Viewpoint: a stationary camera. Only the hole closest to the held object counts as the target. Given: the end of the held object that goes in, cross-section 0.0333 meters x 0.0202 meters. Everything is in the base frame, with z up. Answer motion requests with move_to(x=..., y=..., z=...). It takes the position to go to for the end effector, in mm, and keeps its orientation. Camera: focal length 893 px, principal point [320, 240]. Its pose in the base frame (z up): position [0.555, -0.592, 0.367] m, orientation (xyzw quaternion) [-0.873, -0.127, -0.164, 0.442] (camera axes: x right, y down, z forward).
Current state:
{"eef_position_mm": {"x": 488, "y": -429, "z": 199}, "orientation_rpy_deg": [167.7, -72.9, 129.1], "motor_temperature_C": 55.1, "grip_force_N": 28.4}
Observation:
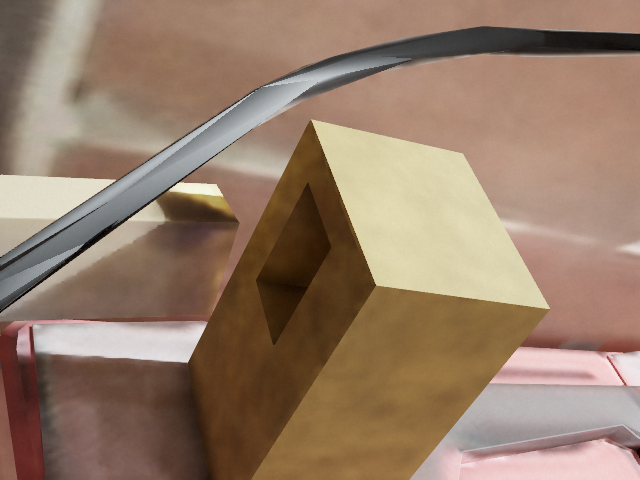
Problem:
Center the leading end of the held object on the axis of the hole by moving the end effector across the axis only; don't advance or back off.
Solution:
move_to(x=496, y=-450, z=216)
